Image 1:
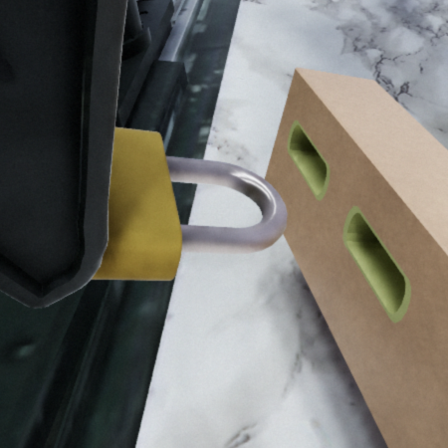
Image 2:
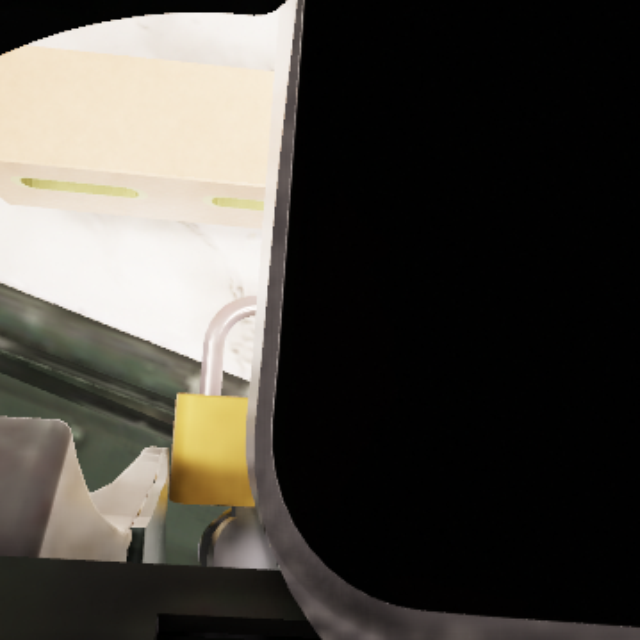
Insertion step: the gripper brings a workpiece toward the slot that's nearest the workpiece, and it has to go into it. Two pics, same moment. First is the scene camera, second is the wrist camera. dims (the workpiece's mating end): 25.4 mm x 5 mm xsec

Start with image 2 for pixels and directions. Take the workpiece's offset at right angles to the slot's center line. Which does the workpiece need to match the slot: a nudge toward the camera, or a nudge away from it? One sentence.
It needs a nudge away from the camera.

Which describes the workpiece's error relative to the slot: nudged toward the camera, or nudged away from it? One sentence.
It's nudged toward the camera.
